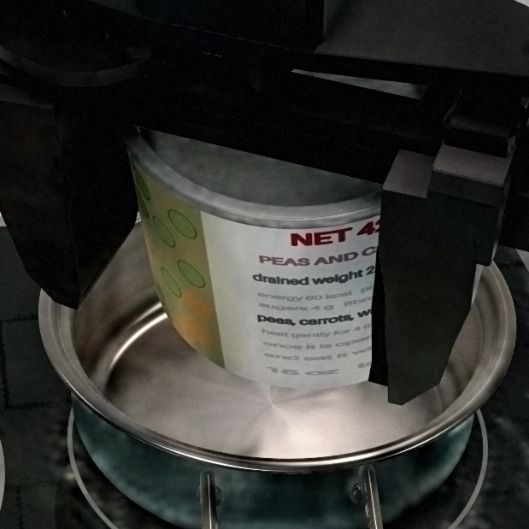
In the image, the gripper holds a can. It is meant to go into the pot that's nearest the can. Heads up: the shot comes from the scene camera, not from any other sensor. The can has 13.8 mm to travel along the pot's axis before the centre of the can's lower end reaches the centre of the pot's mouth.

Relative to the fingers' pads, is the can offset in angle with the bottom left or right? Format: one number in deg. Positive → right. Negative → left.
0
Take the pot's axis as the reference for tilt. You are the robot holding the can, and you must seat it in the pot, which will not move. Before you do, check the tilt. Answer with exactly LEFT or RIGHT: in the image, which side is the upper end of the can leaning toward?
LEFT
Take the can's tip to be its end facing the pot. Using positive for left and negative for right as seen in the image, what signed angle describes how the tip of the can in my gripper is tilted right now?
-4°
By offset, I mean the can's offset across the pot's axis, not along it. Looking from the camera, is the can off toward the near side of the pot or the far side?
Near side
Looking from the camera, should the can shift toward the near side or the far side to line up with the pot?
Far side
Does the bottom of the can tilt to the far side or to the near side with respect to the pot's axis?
Far side
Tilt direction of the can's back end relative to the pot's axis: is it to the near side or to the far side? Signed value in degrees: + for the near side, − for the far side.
17
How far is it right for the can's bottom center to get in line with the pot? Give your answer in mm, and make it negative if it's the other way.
-7
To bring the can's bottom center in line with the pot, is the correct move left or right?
Left
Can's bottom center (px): (311, 251)
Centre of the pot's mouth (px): (276, 297)
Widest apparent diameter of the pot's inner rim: 445 px
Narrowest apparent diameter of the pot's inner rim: 280 px
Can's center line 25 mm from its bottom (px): (306, 174)
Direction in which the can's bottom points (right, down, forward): [0.10, 0.59, 0.80]
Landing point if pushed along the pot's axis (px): (307, 303)
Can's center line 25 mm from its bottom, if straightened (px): (317, 148)
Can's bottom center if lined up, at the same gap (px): (279, 245)
